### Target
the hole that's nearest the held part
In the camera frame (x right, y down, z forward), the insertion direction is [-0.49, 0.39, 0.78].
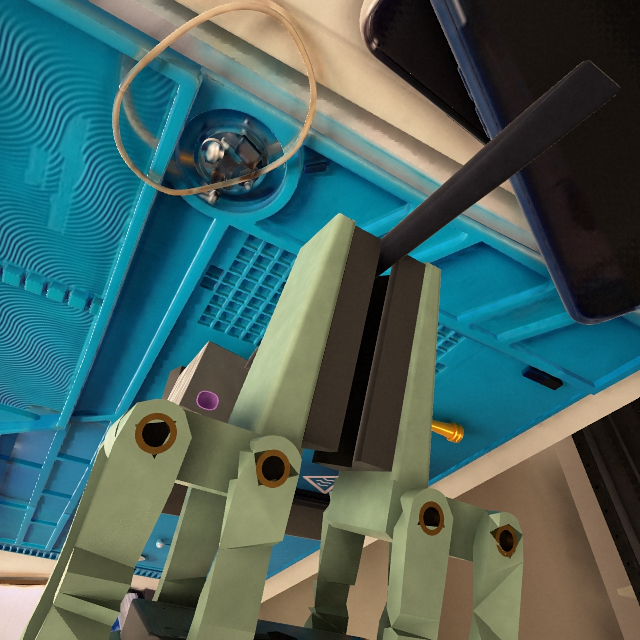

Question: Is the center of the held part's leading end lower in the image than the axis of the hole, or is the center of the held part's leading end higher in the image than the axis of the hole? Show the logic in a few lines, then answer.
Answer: Leading end at (245, 368), hole at (207, 400)
Gap along the axis ≈ 31.3 mm
Pushed straight in, it lands at (219, 390)
Its miss has a component of 12.0 px up in the image
Scale that way ≈ 2.2 px/mm
Offset = 12.0 / 2.2 = 5.5 mm
So: higher
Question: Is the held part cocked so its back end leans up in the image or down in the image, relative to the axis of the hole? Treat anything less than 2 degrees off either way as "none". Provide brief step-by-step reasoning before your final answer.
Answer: Leading end at (245, 368)
50 mm back along its center line: (302, 321)
If it were straight, that would be at (303, 318)
The difference has a component of 3.0 px down in the image
At about 2.88 px/mm, that's 3.0 / 2.88 = 1.0 mm
Its back end leans asin(1.0 / 50) = 1° that way, so its leading end points up in the image
So: none
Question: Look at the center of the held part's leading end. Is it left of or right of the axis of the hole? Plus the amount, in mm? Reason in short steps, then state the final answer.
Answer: Leading end at (245, 368), hole at (207, 400)
Gap along the axis ≈ 31.3 mm
Pushed straight in, it lands at (219, 390)
Its miss has a component of 10.9 px right
Scale that way ≈ 2.22 px/mm
Offset = 10.9 / 2.22 = 4.9 mm
So: right, 4.9 mm
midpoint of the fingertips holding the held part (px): (365, 269)
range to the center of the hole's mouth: 21.3 cm
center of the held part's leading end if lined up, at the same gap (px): (232, 379)
